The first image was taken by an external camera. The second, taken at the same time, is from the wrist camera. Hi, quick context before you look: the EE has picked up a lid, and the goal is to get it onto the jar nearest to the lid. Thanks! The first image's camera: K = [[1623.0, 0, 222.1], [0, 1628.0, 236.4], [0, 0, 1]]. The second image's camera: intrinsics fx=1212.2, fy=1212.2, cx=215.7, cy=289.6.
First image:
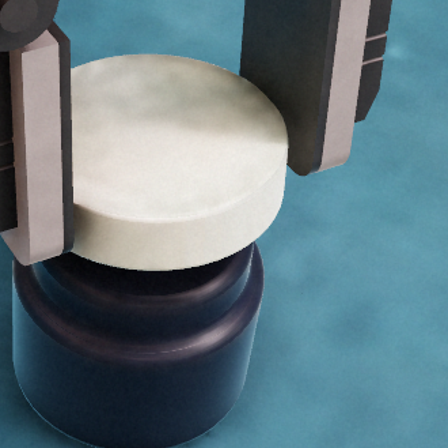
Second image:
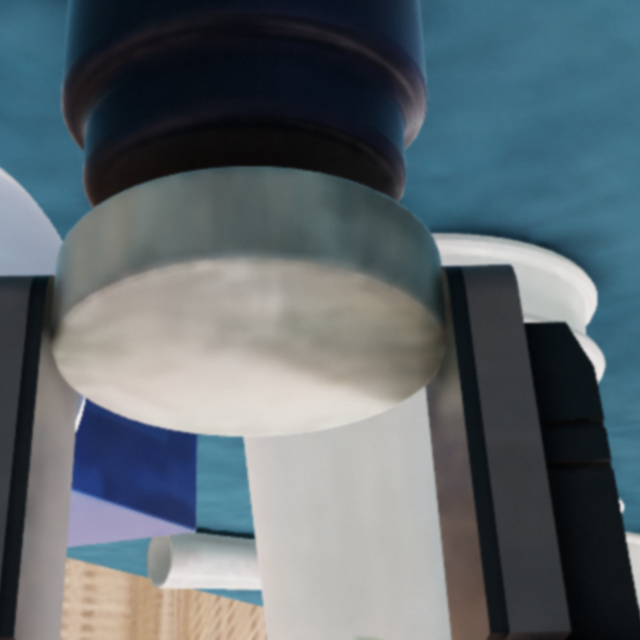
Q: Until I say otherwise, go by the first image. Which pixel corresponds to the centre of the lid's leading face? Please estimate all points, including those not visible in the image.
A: (151, 183)

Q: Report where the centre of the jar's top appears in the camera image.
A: (144, 220)

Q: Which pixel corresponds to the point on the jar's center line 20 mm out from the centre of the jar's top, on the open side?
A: (153, 126)

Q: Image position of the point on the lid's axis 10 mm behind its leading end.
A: (153, 131)

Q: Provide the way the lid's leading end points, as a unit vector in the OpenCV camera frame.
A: [-0.05, 0.75, 0.65]

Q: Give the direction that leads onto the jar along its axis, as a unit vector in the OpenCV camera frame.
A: [-0.10, 0.68, 0.73]

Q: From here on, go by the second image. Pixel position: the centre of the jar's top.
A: (244, 201)

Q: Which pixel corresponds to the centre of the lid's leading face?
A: (247, 273)

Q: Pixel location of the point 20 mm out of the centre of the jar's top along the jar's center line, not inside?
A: (244, 377)

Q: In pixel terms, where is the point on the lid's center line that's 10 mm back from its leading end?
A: (248, 359)

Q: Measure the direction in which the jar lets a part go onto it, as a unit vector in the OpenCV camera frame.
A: [0.01, -0.92, 0.39]

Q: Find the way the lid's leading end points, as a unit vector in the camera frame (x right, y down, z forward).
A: [0.00, -0.87, 0.50]

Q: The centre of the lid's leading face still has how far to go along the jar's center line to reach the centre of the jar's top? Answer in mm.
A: 8.3 mm

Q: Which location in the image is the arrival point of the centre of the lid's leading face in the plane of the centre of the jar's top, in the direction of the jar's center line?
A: (247, 203)

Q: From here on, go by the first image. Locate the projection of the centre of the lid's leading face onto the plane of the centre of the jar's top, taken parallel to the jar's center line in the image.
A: (147, 221)

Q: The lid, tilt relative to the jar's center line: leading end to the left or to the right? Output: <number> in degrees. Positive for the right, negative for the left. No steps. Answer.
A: +3

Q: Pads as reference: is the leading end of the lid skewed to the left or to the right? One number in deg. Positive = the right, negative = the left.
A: 0

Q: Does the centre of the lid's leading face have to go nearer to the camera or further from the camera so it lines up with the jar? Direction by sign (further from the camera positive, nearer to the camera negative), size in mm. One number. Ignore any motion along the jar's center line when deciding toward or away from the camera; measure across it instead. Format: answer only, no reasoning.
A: +0.2

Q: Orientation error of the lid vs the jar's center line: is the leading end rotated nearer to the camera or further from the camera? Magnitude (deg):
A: nearer, 6°

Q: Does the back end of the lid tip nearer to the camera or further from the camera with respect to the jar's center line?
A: further
